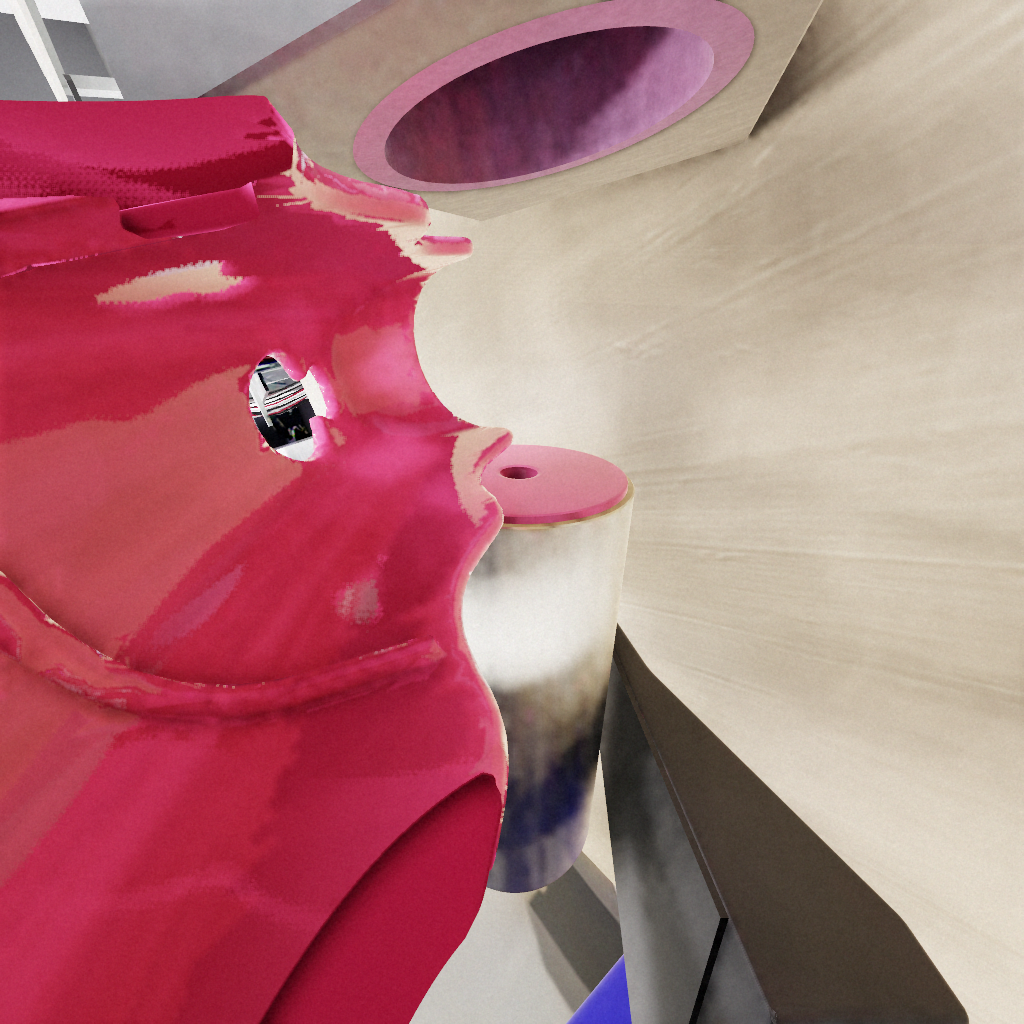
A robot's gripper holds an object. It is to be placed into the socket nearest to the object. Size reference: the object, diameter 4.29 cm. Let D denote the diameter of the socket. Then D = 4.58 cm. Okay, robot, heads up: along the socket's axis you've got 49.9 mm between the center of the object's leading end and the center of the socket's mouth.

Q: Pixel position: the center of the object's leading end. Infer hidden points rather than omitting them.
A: (518,471)

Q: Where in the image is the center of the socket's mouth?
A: (540,128)

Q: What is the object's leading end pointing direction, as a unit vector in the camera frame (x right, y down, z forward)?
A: [0.01, -0.91, -0.41]

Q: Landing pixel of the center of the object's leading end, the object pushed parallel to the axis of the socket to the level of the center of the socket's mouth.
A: (452,136)

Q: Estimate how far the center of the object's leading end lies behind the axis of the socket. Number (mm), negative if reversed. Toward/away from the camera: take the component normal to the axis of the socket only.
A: -5.7

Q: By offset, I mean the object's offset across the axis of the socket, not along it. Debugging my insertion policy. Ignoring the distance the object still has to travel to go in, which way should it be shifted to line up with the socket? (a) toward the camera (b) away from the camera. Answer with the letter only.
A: b

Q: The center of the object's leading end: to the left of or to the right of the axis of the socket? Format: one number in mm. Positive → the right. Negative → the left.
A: -12.3

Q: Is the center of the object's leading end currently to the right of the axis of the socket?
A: no

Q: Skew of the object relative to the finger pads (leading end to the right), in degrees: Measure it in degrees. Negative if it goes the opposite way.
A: 0

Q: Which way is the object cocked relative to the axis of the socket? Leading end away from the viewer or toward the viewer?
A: away

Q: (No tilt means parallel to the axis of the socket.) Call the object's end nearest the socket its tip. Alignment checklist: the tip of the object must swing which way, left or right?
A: left

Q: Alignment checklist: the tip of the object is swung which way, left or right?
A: right
